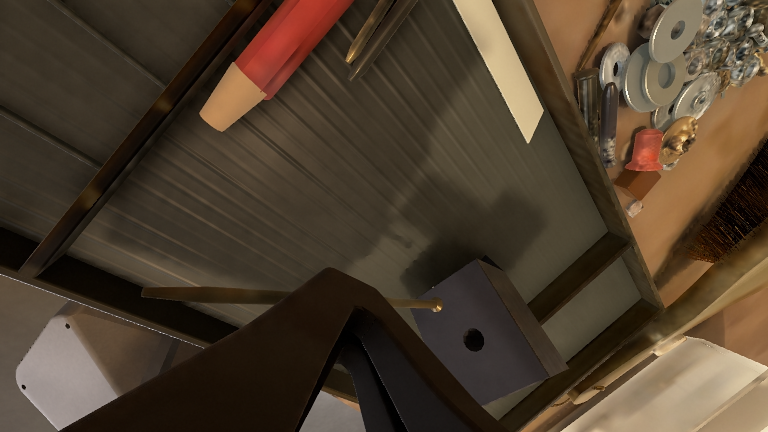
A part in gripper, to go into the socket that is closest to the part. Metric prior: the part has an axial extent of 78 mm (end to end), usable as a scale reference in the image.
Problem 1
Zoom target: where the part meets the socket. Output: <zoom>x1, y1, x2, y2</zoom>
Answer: <zoom>380, 260, 540, 420</zoom>
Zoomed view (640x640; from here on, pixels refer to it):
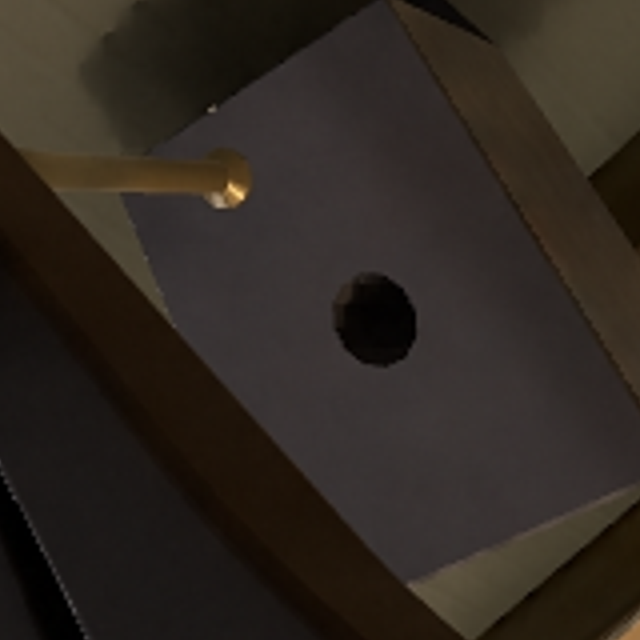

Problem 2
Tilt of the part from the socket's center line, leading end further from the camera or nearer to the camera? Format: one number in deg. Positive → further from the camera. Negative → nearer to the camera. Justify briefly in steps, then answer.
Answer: Leading end at (230, 178)
20 mm back along its center line: (83, 172)
If it were straight, that would be at (89, 155)
The difference has a component of 4.9 px further from the camera
At about 11.69 px/mm, that's 4.9 / 11.69 = 0.4 mm
Its tail end leans asin(0.4 / 20) = 1° that way, so its leading end points nearer to the camera
Answer: -1

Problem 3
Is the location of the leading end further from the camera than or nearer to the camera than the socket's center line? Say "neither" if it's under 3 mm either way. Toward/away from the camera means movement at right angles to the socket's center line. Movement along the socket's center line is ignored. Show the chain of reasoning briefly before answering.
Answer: Leading end at (230, 178), socket at (374, 319)
Gap along the axis ≈ 9.9 mm
Pushed straight in, it lands at (285, 187)
Its miss has a component of 87.2 px further from the camera
Scale that way ≈ 11.13 px/mm
Offset = 87.2 / 11.13 = 7.8 mm
Answer: further

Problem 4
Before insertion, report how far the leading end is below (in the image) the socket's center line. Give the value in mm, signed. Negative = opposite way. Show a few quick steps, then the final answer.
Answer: Leading end at (230, 178), socket at (374, 319)
Gap along the axis ≈ 9.9 mm
Pushed straight in, it lands at (285, 187)
Its miss has a component of 125.1 px toward the top of the picture
Scale that way ≈ 12.52 px/mm
Offset = 125.1 / 12.52 = 10.0 mm
Answer: -10.0

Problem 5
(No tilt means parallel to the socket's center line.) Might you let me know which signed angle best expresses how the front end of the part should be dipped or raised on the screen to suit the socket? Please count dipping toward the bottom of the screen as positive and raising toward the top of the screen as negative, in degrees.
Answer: +3°

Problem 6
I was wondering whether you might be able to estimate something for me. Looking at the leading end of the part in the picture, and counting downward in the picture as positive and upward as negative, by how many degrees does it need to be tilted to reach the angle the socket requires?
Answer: +3°

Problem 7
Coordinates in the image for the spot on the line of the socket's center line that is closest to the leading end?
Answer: (320, 320)
